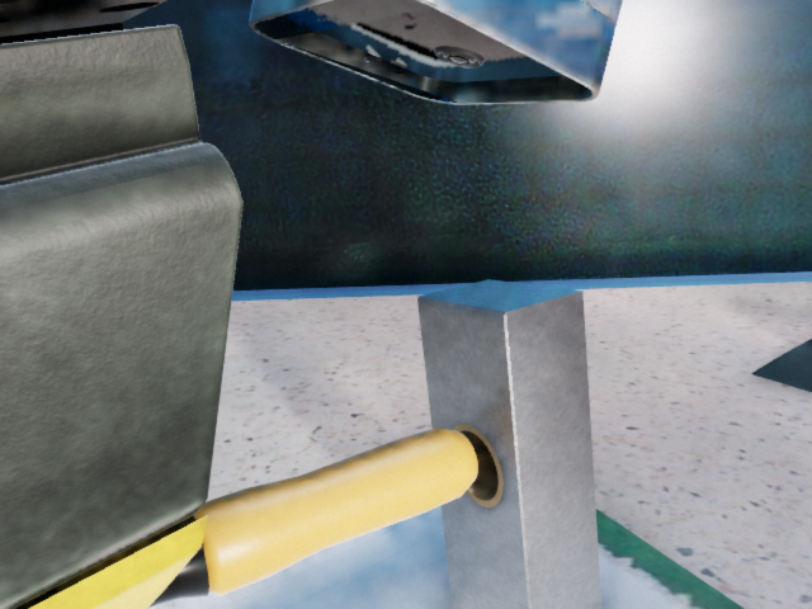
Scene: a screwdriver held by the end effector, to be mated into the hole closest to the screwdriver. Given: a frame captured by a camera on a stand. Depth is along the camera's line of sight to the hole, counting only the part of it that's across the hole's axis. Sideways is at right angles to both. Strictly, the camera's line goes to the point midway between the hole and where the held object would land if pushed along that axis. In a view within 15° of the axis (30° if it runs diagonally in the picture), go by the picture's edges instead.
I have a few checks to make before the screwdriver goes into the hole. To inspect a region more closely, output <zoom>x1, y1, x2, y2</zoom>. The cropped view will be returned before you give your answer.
<zoom>230, 219, 620, 609</zoom>
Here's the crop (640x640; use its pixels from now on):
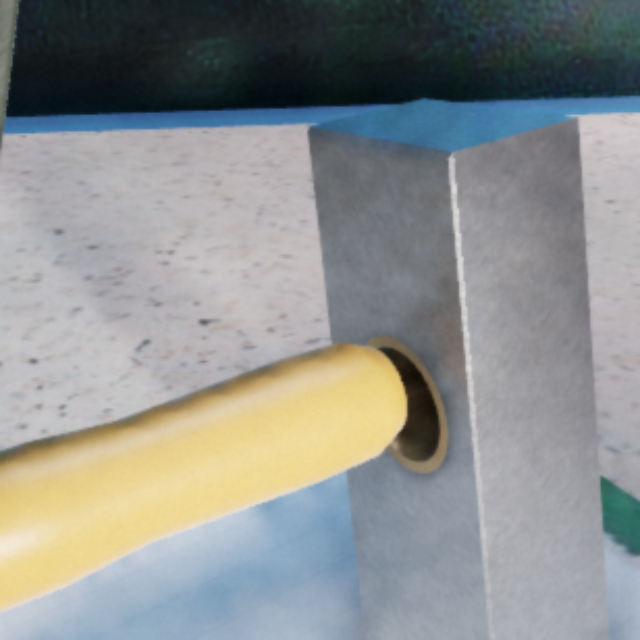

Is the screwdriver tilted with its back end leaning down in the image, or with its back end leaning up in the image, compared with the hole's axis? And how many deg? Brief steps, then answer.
Leading end at [384, 388]
30 mm back along its center line: [172, 466]
If it were straight, that would be at [171, 476]
The difference has a component of 9.0 px up in the image
At about 9.36 px/mm, that's 9.0 / 9.36 = 1.0 mm
Its back end leans asin(1.0 / 30) = 2° that way, so its leading end points down in the image
=> 2° up

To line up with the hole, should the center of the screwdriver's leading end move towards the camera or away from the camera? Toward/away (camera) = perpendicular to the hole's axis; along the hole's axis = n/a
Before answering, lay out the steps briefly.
Leading end at [384, 388], hole at [400, 404]
Gap along the axis ≈ 5.3 mm
Pushed straight in, it lands at [416, 375]
Its miss has a component of 25.7 px towards the camera
Scale that way ≈ 4.12 px/mm
Offset = 25.7 / 4.12 = 6.2 mm
=> Away

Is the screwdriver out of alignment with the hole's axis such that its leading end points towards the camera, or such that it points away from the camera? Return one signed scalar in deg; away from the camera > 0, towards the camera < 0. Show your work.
If it were straight, the screwdriver would be seen about 59° from end-on
It's seen about 56° from end-on
Its back end leans 59 - 56 = 3° towards the camera, so its leading end points away from the camera
=> 3

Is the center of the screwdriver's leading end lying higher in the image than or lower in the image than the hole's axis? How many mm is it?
2.6 mm higher

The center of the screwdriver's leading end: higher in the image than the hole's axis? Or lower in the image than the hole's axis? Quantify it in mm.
2.6 mm higher
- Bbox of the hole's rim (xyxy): [365, 347, 440, 461]
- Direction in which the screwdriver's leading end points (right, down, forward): [0.83, -0.15, 0.54]
